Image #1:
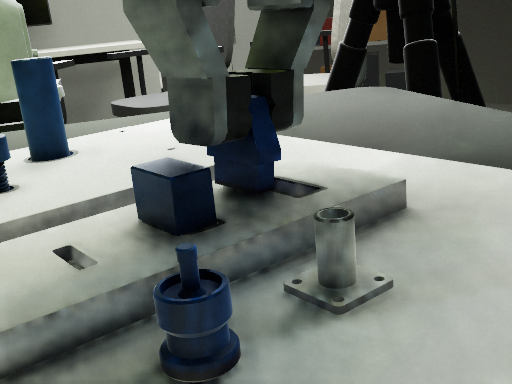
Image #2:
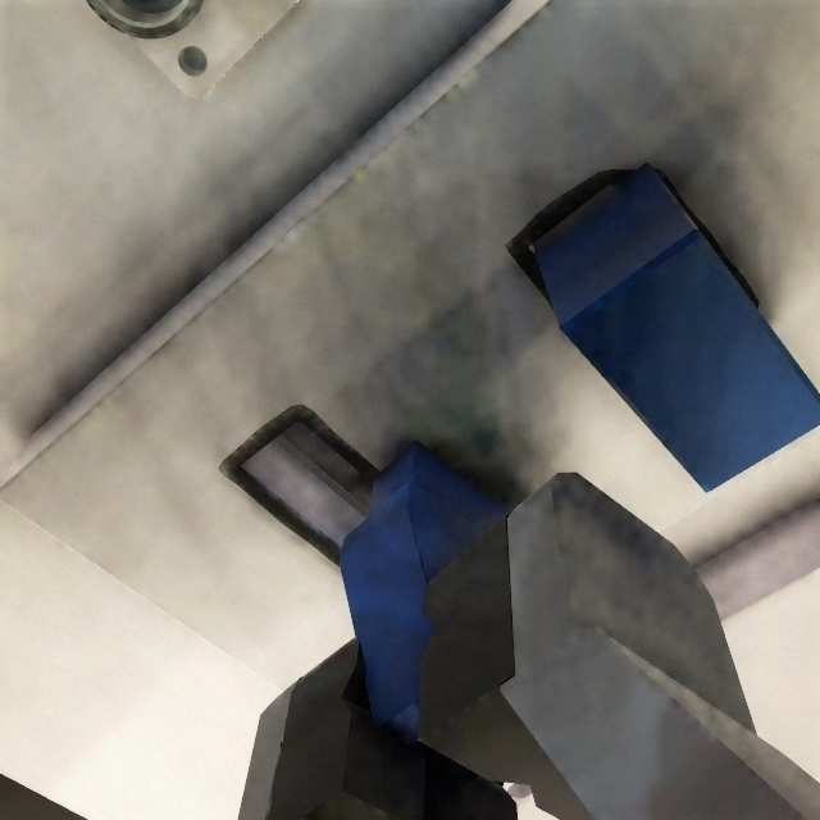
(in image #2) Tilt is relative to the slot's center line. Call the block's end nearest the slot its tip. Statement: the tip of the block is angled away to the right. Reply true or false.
true

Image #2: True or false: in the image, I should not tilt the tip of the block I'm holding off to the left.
False

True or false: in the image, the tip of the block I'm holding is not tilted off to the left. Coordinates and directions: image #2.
True

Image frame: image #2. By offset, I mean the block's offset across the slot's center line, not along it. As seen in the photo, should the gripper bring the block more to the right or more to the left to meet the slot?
It should bring it more to the left.

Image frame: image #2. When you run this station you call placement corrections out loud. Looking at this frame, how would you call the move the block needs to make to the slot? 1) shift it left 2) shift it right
1

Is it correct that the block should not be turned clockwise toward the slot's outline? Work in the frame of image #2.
No

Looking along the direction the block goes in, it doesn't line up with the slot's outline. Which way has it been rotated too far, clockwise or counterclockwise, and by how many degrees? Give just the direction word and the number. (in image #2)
counterclockwise 9

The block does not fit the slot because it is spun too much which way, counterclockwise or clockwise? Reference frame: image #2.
counterclockwise
